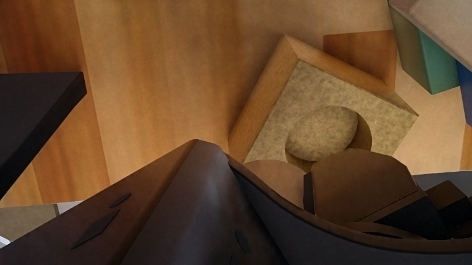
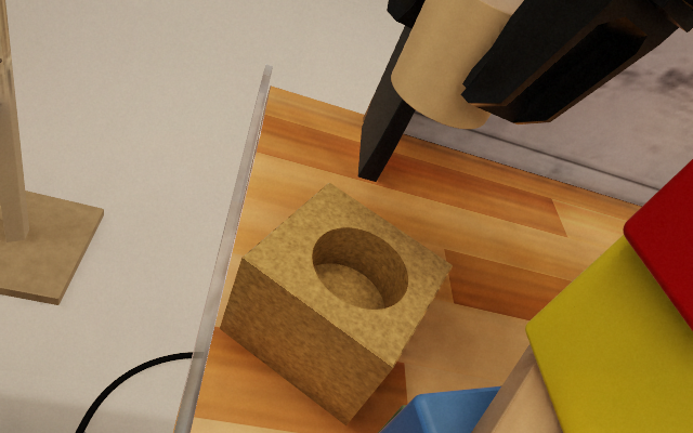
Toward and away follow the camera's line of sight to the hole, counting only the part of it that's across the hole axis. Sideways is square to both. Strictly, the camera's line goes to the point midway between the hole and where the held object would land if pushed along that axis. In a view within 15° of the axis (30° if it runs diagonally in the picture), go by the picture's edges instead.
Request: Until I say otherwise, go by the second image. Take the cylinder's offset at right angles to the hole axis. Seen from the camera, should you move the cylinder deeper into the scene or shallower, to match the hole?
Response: Shallower
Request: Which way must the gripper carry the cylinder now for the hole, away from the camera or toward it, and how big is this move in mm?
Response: Toward the camera, 26.3 mm.
